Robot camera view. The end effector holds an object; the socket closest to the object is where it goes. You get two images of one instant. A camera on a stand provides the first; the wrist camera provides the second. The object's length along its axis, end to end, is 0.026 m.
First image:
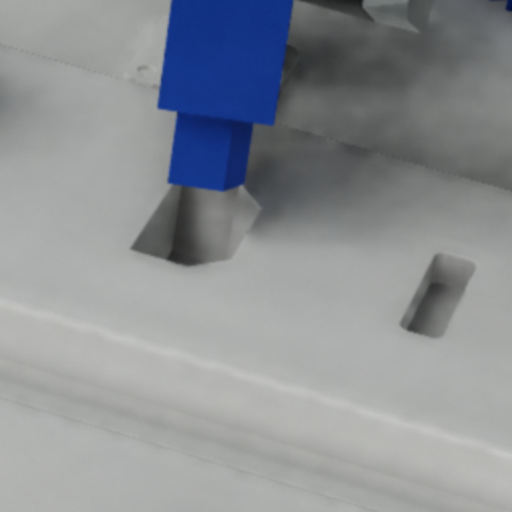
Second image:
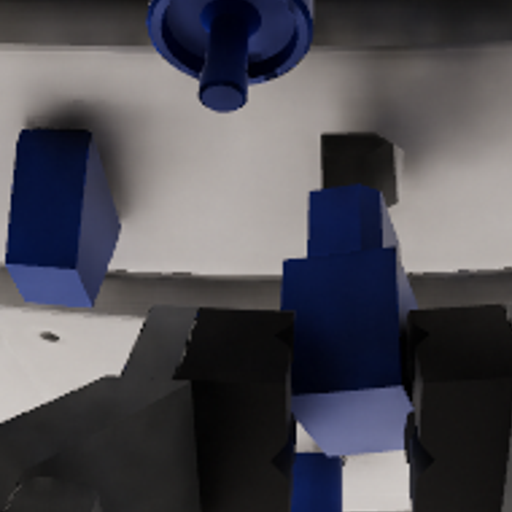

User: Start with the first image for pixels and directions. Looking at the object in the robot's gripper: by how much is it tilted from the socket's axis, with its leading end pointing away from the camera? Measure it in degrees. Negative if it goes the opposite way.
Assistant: +1.1
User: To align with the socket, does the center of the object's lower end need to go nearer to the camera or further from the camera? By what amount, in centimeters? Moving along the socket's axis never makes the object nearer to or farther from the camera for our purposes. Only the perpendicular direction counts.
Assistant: 0.15 cm nearer
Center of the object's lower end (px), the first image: [211, 147]
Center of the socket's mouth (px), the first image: [198, 217]
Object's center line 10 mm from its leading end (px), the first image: [222, 67]
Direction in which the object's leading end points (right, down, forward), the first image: [-0.13, 0.79, 0.60]
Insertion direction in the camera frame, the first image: [-0.14, 0.80, 0.58]
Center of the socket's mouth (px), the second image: [358, 178]
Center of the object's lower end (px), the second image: [358, 223]
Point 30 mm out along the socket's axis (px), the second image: [365, 393]
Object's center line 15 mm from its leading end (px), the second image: [359, 333]
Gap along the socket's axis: 0.80 cm
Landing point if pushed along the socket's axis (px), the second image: [356, 171]
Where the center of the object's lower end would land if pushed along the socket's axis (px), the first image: [200, 210]
